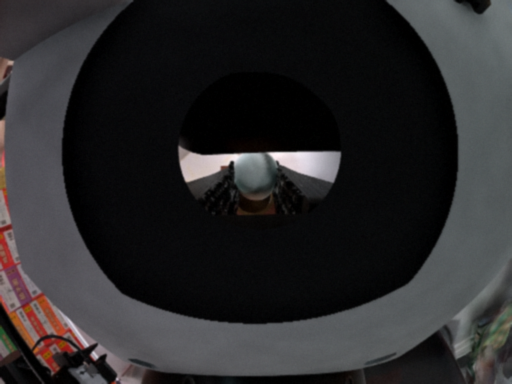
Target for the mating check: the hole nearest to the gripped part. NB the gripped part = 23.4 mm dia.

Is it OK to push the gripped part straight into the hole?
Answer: No. Swing the gripped part's tail end 3 degrees down in the image, pivoting on its leading end. Shift the gripped part 0.0022 m left and 0.0063 m down in the image. Then guide it straight in.
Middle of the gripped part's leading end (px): [256, 181]
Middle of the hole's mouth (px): [252, 193]
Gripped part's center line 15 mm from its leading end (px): [255, 175]
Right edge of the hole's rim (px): [272, 193]
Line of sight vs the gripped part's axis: 12 degrees
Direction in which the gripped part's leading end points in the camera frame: [0.02, 0.17, 0.99]

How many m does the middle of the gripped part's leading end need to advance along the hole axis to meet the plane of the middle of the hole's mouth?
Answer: Hard to tell when looking along the axis: roughly 0.0000 to 0.0140 m. A side view would help.
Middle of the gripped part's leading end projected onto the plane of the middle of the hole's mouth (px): [256, 183]
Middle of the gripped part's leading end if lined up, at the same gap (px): [252, 191]
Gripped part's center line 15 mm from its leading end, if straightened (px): [256, 176]
